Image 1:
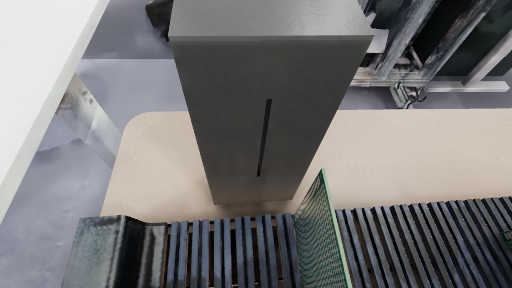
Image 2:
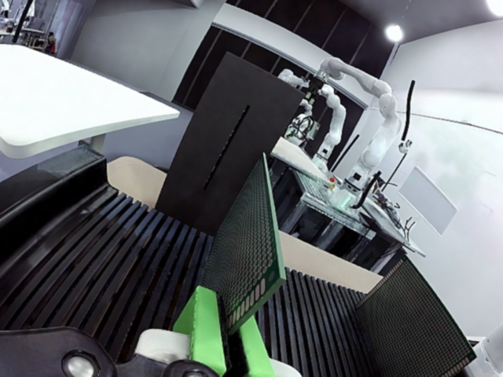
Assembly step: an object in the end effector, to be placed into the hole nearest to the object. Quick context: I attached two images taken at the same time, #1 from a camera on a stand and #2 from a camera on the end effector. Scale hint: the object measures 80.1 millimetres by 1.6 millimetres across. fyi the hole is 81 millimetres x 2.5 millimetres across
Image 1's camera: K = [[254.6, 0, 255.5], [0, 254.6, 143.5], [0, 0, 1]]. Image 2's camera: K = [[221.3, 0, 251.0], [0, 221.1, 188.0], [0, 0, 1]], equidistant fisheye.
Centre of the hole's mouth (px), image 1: (262, 146)
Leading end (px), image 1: (305, 197)
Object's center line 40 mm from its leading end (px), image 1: (318, 270)
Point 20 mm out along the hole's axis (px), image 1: (266, 178)
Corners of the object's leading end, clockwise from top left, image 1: (321, 167), (324, 167), (295, 216), (292, 216)
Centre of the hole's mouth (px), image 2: (224, 149)
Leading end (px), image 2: (237, 197)
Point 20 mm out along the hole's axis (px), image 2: (221, 155)
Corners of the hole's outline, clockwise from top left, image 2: (247, 104), (250, 106), (205, 190), (203, 188)
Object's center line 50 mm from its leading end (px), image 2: (231, 234)
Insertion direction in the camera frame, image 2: [0.01, -0.38, 0.93]
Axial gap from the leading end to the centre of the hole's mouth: 23.6 mm
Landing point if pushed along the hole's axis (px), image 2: (239, 186)
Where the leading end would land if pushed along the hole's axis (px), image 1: (298, 163)

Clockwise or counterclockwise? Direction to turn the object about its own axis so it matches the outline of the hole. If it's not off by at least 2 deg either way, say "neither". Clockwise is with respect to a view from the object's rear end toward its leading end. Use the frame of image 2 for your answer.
neither

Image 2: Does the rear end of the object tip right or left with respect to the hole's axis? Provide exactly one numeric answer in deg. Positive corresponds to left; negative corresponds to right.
+1

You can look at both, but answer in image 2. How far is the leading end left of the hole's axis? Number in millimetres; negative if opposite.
-20.7

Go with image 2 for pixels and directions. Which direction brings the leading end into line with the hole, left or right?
Left

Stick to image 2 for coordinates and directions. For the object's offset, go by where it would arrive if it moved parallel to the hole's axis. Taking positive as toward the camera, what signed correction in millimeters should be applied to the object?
+27.5 mm
